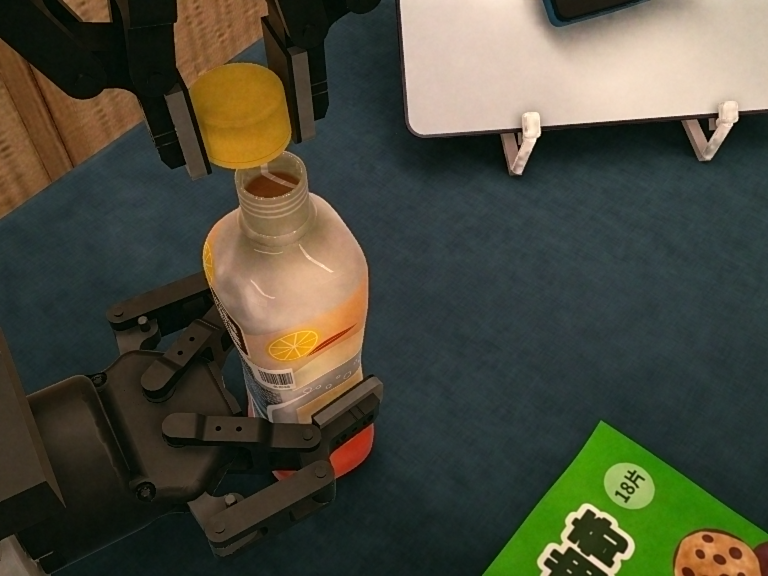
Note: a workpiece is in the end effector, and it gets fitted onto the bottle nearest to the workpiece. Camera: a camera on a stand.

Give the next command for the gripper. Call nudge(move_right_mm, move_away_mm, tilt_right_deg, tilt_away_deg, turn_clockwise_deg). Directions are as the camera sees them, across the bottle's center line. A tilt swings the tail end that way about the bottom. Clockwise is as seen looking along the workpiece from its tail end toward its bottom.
nudge(6.5, 5.8, 2, -1, 0)
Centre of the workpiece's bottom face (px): (244, 136)
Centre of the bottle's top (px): (270, 174)
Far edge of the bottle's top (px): (266, 149)
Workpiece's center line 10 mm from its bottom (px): (239, 113)
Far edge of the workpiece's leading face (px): (240, 106)
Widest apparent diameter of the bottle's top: 72 px
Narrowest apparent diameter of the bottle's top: 52 px
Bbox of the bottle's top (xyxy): [234, 148, 306, 201]
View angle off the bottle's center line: 44°
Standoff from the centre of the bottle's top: 25.2 mm
